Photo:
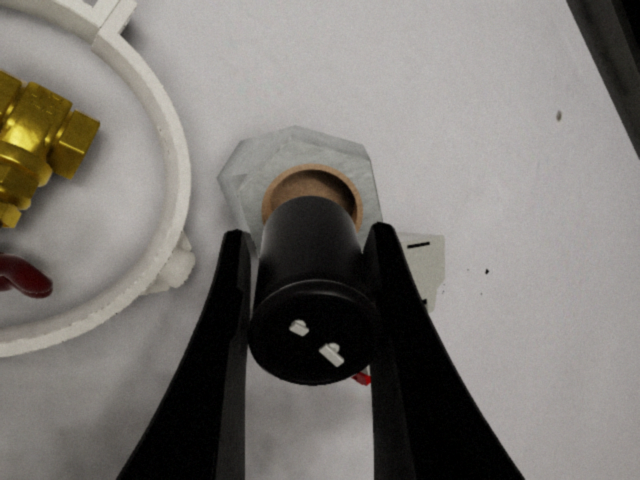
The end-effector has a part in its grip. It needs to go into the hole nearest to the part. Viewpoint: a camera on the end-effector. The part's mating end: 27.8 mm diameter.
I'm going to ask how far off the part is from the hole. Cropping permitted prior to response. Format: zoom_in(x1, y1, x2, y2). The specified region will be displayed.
zoom_in(180, 120, 430, 370)
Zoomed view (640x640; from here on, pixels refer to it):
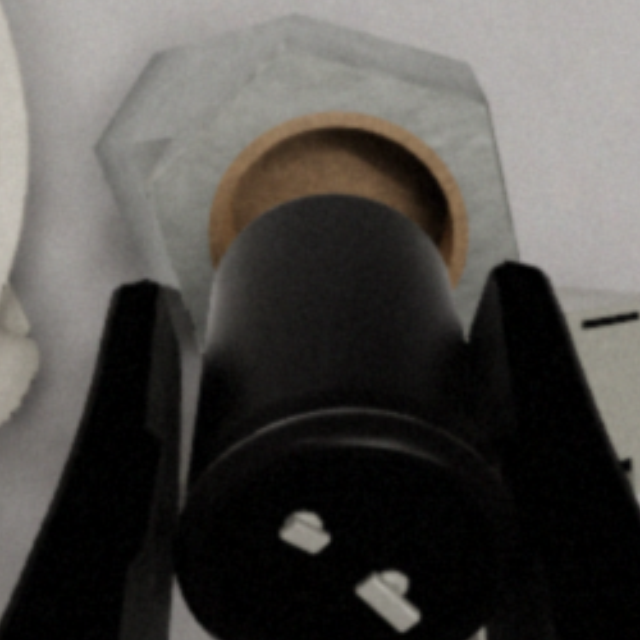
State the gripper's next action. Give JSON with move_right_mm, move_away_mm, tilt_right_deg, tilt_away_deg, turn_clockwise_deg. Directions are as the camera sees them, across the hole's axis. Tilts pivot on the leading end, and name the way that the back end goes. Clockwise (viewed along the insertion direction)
{"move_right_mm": 0.5, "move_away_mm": -0.2, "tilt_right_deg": -3, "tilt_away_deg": -7, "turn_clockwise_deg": 0}
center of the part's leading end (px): (331, 295)
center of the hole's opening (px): (338, 240)
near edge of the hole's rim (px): (344, 126)
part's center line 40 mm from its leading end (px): (346, 535)
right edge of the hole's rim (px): (453, 246)
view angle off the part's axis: 31°
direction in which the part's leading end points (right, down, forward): [-0.05, -0.52, 0.85]
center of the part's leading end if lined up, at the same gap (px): (335, 294)
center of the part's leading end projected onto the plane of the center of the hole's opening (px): (334, 241)
